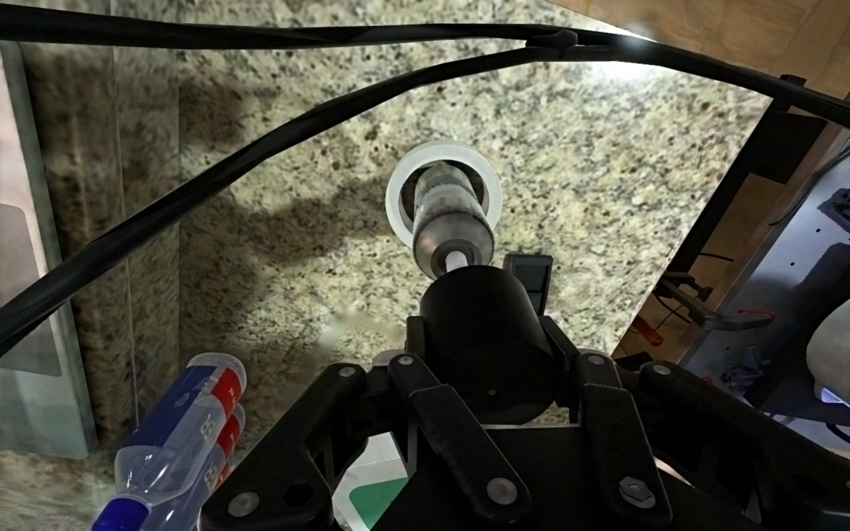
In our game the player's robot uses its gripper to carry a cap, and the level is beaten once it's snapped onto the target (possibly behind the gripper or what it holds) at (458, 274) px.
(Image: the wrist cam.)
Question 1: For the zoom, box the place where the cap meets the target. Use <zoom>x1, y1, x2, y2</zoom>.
<zoom>380, 210, 550, 380</zoom>
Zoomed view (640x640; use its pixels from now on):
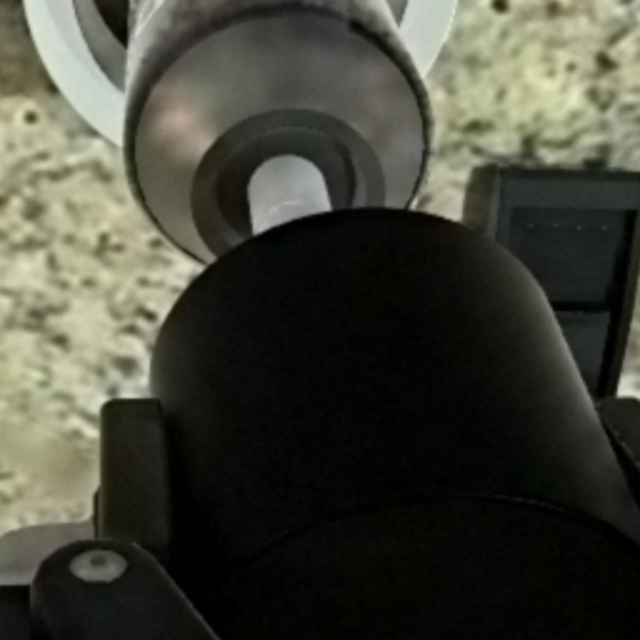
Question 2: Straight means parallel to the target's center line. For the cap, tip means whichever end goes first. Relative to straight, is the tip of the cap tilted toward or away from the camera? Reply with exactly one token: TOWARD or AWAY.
TOWARD
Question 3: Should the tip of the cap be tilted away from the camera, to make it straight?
Yes
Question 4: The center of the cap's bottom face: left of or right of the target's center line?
Right
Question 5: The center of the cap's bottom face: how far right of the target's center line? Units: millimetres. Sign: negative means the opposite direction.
3.7
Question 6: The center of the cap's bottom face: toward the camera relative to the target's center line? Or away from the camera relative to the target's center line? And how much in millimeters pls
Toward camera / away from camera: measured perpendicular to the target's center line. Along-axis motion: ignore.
Away, 3.2 mm
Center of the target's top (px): [296, 241]
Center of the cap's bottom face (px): [353, 377]
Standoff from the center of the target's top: 32.1 mm
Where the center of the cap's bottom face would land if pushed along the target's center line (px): [325, 255]
